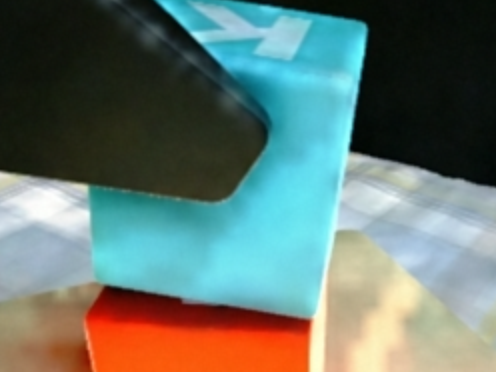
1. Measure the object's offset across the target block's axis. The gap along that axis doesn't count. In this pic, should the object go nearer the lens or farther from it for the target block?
Nearer
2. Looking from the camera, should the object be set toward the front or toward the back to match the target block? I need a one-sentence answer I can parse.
It should be set toward the front.
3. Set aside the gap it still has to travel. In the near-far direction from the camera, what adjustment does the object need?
Move it nearer the camera.
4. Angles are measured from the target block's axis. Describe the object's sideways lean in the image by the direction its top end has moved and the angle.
Right, 5.7°
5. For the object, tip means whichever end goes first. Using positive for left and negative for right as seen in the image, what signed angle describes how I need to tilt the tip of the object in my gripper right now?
-5.7°
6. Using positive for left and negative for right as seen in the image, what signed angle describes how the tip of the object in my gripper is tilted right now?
5.7°
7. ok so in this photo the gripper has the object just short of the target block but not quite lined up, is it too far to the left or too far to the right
too far to the right
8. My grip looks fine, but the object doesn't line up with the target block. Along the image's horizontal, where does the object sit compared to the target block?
To the right of it.
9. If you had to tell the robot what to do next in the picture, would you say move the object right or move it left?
I'd say move it left.
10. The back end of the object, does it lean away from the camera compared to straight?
No
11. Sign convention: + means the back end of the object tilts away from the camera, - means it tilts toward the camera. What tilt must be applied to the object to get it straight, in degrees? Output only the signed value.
+1.5
